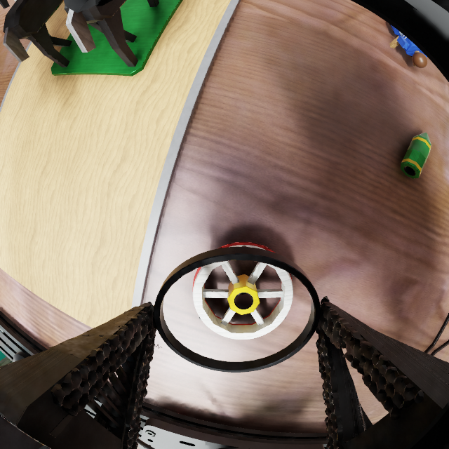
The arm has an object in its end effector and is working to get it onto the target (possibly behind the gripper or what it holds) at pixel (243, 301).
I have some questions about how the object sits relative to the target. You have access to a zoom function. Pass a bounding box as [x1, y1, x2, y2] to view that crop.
[110, 180, 330, 400]
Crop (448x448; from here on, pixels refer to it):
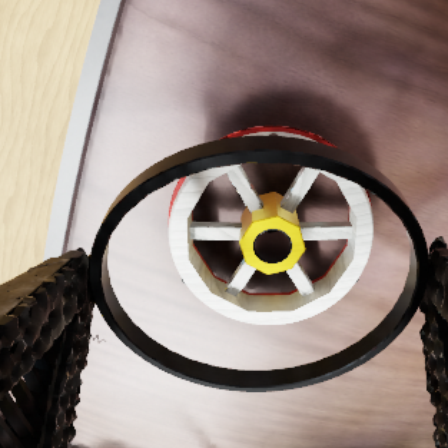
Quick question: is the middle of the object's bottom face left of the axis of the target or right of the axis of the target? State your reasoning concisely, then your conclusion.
Leading end at [259, 282], target at [272, 247]
Gap along the axis ≈ 39.8 mm
Pushed straight on, it lands at [258, 218]
Its miss has a component of 13.0 px left
Scale that way ≈ 3.33 px/mm
Offset = 13.0 / 3.33 = 3.9 mm
So: Left
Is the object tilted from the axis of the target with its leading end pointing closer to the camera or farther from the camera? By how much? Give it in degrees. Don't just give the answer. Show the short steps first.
If it were straight, the object would be seen about 29° from end-on
It's seen about 44° from end-on
Its rear end leans 44 - 29 = 15° farther from the camera, so its leading end points closer to the camera
So: Closer, 15°
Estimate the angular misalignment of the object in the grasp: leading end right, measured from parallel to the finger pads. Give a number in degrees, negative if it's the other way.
0
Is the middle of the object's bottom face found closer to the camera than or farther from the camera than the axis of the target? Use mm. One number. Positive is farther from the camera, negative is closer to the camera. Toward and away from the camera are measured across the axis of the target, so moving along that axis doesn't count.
-9.9
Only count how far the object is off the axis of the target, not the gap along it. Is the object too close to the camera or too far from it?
Too close
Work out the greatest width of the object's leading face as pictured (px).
324 px
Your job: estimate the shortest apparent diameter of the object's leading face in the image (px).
238 px
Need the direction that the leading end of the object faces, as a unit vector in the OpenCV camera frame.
[0.03, -0.34, 0.94]
